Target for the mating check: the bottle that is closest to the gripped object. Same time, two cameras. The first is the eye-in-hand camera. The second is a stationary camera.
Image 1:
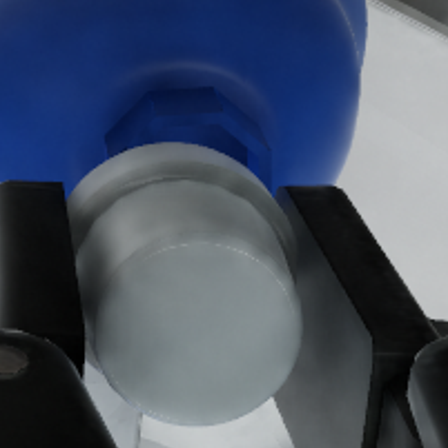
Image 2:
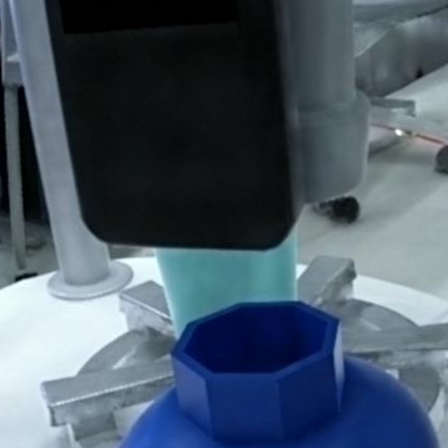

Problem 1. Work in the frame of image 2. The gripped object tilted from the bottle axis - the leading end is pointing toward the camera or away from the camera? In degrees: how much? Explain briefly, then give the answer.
If it were straight, the gripped object would be seen about 73° from end-on
It's seen about 72° from end-on
Its rear end leans 73 - 72 = 1° toward the camera, so its leading end points away from the camera
Final answer: 1° away
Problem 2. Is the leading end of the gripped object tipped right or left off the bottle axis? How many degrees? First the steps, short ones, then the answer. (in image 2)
Leading end at [253, 169]
10 mm back along its center line: [257, 81]
If it were straight, that would be at [242, 82]
The difference has a component of 15.0 px right
At about 9.16 px/mm, that's 15.0 / 9.16 = 1.6 mm
Its rear end leans asin(1.6 / 10) = 9° that way, so its leading end points left
Final answer: 9° left
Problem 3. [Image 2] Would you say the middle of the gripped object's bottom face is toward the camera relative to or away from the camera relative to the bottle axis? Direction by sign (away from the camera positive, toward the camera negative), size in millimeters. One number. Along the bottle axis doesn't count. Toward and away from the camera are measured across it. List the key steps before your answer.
Image 2: leading end at [253, 169], bottle at [256, 337]
Image 1: leading end at [167, 256], bottle at [191, 187]
Let g be the gap along the axis, d the offset away from image 2's camera, and s the offset to the right in image 2
s ≈ 2.1 mm
In image 2 it looks 18.5 mm out along the axis: 0.88 g + 0.48 d - 0.01 s = 18.5
In image 1 it looks -4.8 mm across the axis (right is positive): -1.0 d + 0.06 s = -4.8
Solving: g = 18.4 mm, d = 4.9 mm
Final answer: 4.9
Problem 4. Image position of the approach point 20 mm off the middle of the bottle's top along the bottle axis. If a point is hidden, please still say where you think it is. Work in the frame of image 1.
[219, 266]
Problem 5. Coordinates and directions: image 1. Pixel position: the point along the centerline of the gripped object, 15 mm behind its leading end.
[185, 302]
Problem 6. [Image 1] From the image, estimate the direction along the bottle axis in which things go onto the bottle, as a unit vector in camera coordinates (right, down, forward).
[0.01, -0.39, 0.92]
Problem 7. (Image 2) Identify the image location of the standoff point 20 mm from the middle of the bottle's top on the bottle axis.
[235, 171]
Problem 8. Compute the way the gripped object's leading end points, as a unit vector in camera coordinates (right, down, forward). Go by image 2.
[-0.02, 0.97, 0.22]
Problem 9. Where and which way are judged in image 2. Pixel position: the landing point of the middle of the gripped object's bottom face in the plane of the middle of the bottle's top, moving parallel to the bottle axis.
[271, 315]
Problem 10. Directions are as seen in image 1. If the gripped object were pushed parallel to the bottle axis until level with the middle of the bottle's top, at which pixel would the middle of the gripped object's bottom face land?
[145, 184]
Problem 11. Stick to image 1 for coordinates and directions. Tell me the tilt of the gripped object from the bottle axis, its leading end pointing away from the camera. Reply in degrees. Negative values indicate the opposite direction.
9
